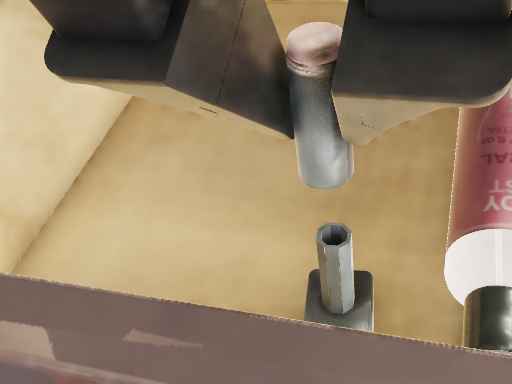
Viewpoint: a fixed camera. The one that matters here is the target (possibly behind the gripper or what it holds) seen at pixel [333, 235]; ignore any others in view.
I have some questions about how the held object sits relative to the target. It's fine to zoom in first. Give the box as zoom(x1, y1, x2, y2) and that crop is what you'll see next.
zoom(180, 10, 480, 310)
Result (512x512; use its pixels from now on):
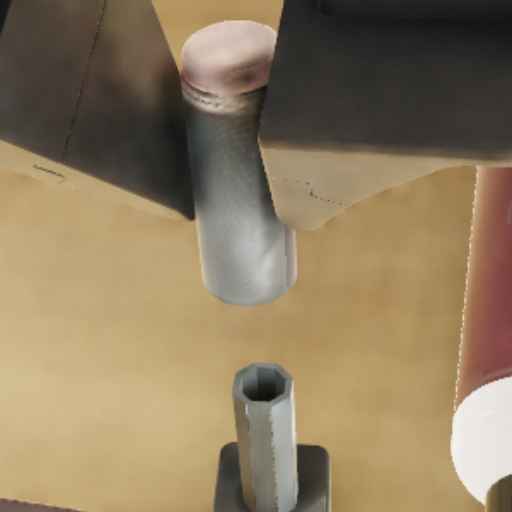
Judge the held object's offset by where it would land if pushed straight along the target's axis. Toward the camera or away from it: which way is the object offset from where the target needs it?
Toward
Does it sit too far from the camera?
No.
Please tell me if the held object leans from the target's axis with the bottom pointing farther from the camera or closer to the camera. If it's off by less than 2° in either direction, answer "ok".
ok
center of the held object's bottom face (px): (249, 273)
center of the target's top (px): (262, 384)
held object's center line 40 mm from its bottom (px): (234, 84)
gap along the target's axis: 34.2 mm
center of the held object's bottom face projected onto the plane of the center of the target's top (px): (258, 395)
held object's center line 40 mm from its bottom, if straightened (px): (234, 84)
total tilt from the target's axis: 0°
